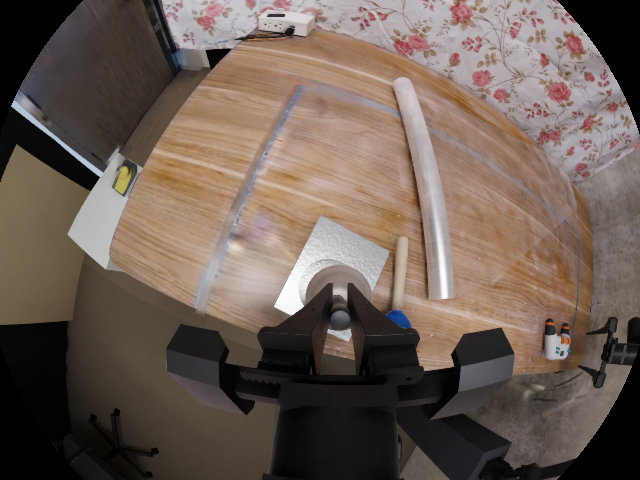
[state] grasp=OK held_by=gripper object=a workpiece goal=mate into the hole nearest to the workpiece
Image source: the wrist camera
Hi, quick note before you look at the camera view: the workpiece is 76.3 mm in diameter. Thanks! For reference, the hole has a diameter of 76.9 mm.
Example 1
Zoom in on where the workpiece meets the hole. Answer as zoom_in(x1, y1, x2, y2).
zoom_in(230, 210, 440, 420)
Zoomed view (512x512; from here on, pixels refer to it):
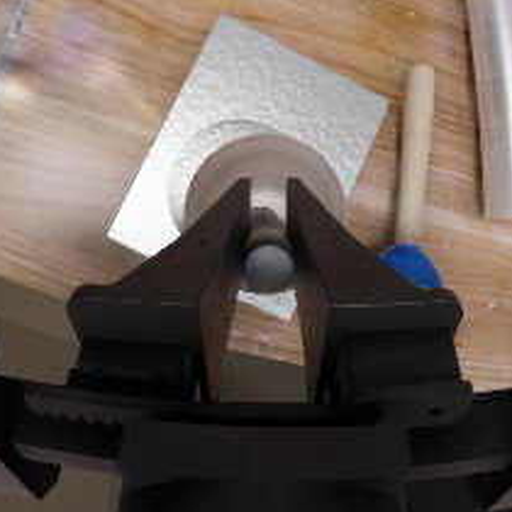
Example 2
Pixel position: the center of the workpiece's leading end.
(265, 214)
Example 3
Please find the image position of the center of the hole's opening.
(241, 192)
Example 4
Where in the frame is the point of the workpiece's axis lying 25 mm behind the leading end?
(265, 220)
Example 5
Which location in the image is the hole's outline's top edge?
(240, 118)
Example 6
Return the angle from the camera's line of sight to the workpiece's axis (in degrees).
6
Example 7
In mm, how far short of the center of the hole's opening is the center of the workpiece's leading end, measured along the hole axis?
Can't tell exactly when looking along the axis: about 27 to 58 mm. A side view would help.
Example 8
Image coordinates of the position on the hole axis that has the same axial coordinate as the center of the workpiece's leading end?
(252, 193)
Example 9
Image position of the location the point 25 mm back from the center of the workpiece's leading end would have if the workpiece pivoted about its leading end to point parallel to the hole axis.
(277, 217)
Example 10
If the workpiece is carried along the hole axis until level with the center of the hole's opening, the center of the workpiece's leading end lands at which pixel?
(252, 211)
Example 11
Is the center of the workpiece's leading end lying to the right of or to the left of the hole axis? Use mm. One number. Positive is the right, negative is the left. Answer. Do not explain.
+6.1
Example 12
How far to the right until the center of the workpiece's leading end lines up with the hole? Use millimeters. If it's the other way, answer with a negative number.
-6.1
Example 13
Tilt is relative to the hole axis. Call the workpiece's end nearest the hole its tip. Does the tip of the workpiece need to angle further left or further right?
Further left
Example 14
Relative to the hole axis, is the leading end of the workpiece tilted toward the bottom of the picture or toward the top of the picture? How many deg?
3 deg up
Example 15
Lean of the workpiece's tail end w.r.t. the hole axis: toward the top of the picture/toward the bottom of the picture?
Down
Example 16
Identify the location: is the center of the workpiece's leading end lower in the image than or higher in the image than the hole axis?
Lower
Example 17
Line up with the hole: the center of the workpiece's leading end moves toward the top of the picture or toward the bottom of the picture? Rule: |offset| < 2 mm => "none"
Up
